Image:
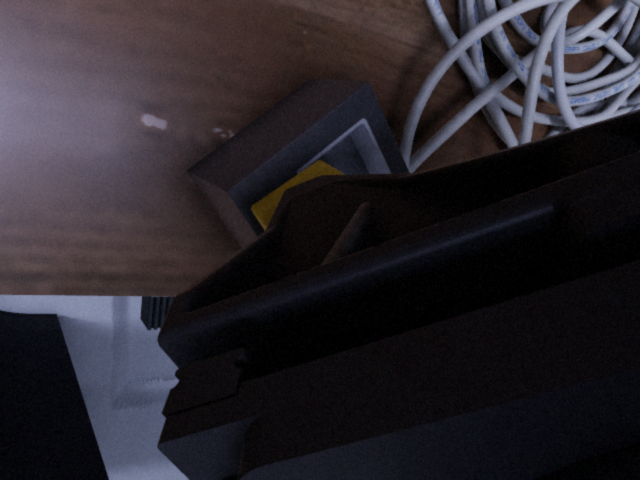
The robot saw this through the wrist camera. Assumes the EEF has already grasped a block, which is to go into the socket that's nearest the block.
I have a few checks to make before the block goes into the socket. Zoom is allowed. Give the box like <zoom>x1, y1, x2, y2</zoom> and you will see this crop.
<zoom>60, 40, 390, 370</zoom>
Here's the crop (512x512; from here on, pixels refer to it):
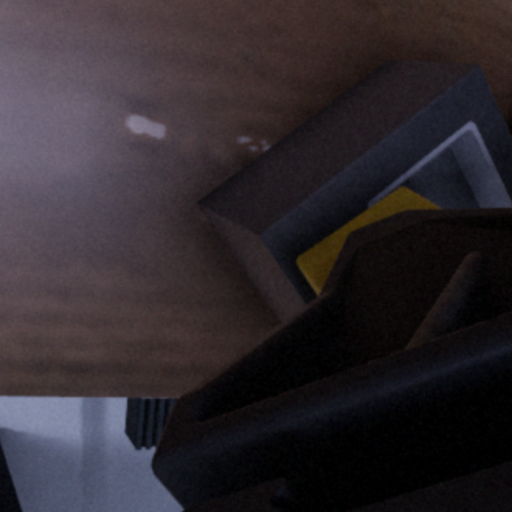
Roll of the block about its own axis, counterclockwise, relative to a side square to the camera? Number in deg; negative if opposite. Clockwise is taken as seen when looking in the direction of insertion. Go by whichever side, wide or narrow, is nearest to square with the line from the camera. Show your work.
Across its leading end, its midline runs from (325, 308) to (430, 234)
Square to the camera, that would run from (336, 320) to (421, 222)
So it's rolled about 16° clockwise
So: -16
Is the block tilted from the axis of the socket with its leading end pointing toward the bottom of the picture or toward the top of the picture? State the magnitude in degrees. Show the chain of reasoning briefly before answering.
Leading end at (378, 271)
10 mm back along its center line: (398, 288)
If it were straight, that would be at (405, 283)
The difference has a component of 6.7 px toward the bottom of the picture
At about 5.45 px/mm, that's 6.7 / 5.45 = 1.2 mm
Its tail end leans asin(1.2 / 10) = 7° that way, so its leading end points toward the top of the picture
So: Up, 7°
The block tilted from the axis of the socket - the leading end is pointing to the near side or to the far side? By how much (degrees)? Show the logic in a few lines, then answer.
Leading end at (378, 271)
10 mm back along its center line: (398, 288)
If it were straight, that would be at (405, 283)
The difference has a component of 4.4 px to the near side
At about 4.49 px/mm, that's 4.4 / 4.49 = 1.0 mm
Its tail end leans asin(1.0 / 10) = 6° that way, so its leading end points to the far side
So: Far side, 6°
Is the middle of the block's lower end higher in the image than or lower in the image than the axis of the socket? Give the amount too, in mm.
Lower, 14.9 mm
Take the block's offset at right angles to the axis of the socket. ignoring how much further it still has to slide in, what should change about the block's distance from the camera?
make it farther
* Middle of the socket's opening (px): (450, 218)
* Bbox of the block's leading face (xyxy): [292, 182, 457, 355]
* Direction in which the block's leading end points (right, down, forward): [-0.39, -0.36, 0.85]
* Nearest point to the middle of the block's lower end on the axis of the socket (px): (465, 223)
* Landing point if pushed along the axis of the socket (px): (366, 265)
